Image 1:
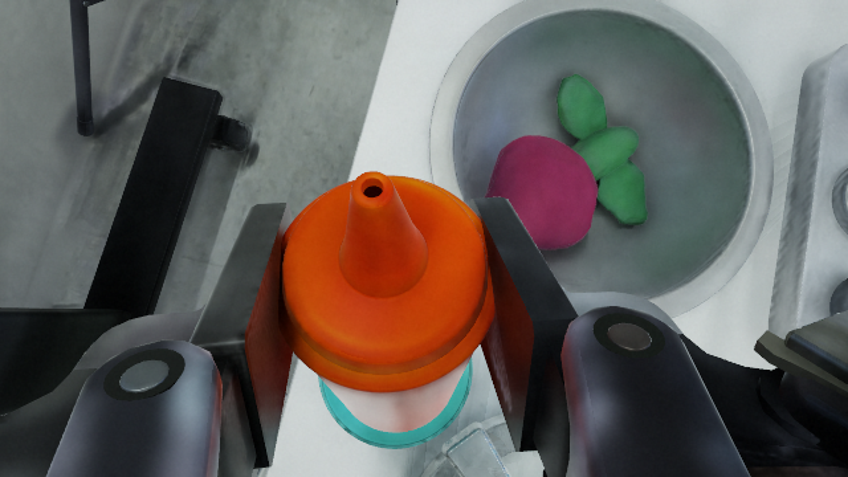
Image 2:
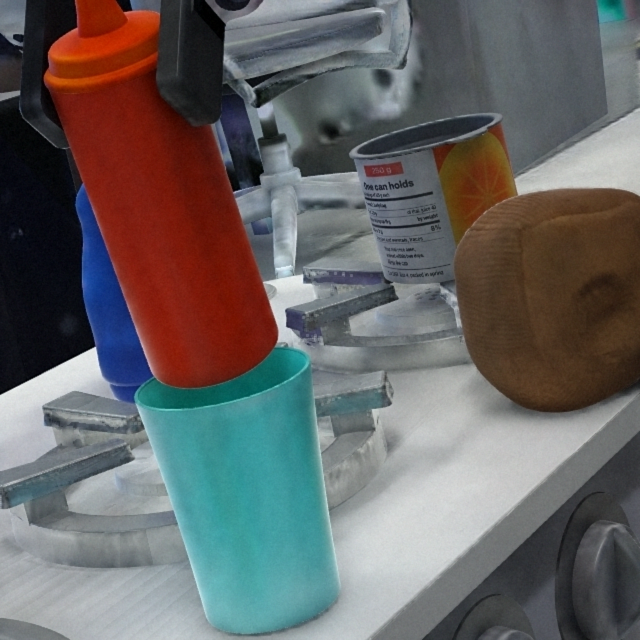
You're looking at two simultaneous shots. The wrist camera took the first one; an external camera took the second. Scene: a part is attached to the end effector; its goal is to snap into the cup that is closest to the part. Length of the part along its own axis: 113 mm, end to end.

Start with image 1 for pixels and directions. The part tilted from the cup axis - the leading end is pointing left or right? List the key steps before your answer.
Leading end at (396, 370)
50 mm back along its center line: (392, 329)
If it were straight, that would be at (399, 393)
The difference has a component of 7.5 px left
At about 4.76 px/mm, that's 7.5 / 4.76 = 1.6 mm
Its rear end leans asin(1.6 / 50) = 2° that way, so its leading end points right
Answer: right

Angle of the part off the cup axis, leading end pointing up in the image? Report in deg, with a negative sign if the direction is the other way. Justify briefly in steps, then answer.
Leading end at (396, 370)
50 mm back along its center line: (392, 329)
If it were straight, that would be at (399, 393)
The difference has a component of 63.8 px up in the image
At about 4.86 px/mm, that's 63.8 / 4.86 = 13.1 mm
Its rear end leans asin(13.1 / 50) = 15° that way, so its leading end points down in the image
Answer: -15

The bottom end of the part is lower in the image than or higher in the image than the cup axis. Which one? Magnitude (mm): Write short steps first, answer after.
Leading end at (396, 370), cup at (396, 368)
Gap along the axis ≈ 7.2 mm
Pushed straight in, it lands at (396, 367)
Its miss has a component of 0.5 px up in the image
Scale that way ≈ 3.28 px/mm
Offset = 0.5 / 3.28 = 0.2 mm
Answer: higher, 0.2 mm
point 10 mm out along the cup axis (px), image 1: (396, 371)
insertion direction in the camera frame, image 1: [-0.06, 0.14, 0.99]
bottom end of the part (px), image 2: (215, 351)
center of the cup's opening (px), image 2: (222, 376)
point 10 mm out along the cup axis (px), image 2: (214, 341)
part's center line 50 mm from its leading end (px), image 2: (158, 188)
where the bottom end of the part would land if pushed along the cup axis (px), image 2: (221, 376)

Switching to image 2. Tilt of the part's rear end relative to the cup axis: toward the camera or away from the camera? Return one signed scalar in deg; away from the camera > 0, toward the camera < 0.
-14

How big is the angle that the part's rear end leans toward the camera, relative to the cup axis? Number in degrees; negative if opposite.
14
